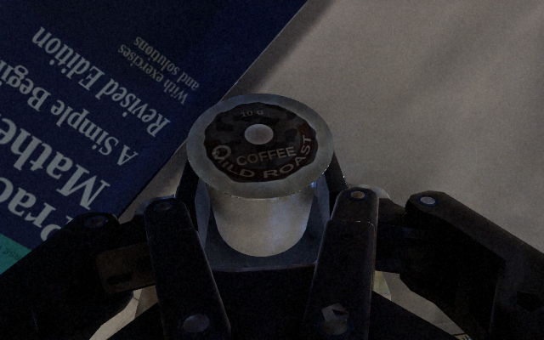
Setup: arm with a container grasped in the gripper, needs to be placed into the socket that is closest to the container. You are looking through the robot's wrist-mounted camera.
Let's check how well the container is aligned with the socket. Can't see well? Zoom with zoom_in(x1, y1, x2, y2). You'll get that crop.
zoom_in(160, 110, 380, 330)
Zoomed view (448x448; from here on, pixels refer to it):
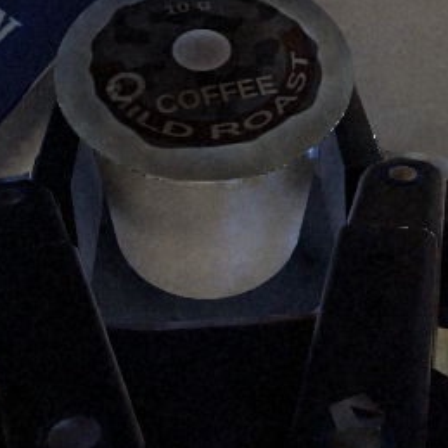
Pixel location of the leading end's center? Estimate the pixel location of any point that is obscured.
(207, 221)
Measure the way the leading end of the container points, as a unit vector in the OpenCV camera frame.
[0.00, 0.66, 0.75]
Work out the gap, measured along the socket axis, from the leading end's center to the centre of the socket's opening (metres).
0.0039
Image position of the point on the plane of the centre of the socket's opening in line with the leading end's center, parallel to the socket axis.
(206, 232)
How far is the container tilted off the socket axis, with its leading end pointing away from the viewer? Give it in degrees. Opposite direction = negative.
-2
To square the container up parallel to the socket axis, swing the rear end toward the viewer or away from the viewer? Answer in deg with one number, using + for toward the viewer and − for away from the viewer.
2
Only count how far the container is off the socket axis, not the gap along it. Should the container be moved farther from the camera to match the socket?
Yes
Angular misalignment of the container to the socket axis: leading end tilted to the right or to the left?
right
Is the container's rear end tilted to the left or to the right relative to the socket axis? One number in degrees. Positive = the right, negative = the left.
-4
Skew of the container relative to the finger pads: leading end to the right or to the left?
left
